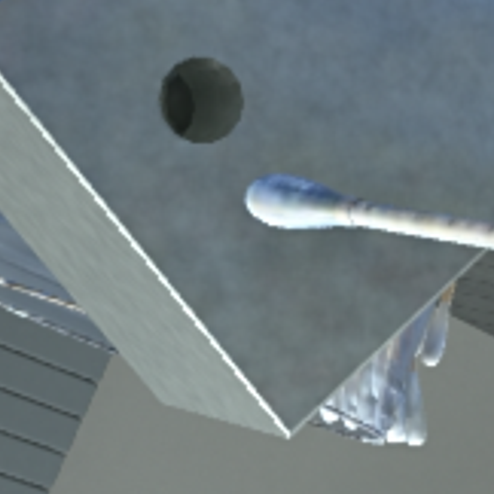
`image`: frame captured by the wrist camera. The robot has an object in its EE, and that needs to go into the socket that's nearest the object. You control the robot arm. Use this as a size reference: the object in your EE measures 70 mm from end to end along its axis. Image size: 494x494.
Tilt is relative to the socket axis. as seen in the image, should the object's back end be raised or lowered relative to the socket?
it should be raised.
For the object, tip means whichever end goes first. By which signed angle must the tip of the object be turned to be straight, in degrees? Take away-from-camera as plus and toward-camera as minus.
+9°
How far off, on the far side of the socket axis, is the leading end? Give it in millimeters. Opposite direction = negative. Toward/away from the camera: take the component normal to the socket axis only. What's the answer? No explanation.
-5.9
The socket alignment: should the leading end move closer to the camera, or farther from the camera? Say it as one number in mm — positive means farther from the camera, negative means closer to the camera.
5.9
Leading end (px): (257, 195)
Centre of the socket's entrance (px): (202, 100)
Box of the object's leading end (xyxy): [238, 174, 275, 217]
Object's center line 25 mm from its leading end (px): (437, 226)
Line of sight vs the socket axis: 22 degrees
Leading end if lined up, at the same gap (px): (309, 87)
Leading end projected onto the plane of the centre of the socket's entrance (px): (154, 195)
